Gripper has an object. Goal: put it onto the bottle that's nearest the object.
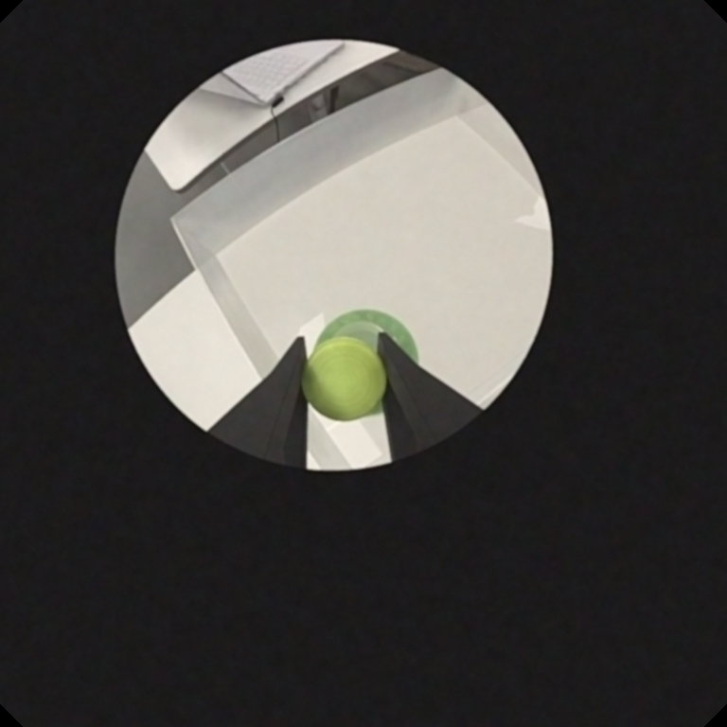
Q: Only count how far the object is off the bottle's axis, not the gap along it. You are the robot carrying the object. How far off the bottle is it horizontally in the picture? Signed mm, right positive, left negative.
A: -4 mm
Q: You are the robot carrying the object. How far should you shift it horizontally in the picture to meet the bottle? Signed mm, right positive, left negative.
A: +4 mm
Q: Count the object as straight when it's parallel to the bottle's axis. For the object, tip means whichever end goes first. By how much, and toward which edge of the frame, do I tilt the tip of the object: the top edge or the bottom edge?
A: 11° toward the bottom edge
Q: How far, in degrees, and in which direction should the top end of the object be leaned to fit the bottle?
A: 8° to the left
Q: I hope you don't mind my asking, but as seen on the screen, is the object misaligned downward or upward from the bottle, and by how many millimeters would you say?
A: Downward, 14 mm
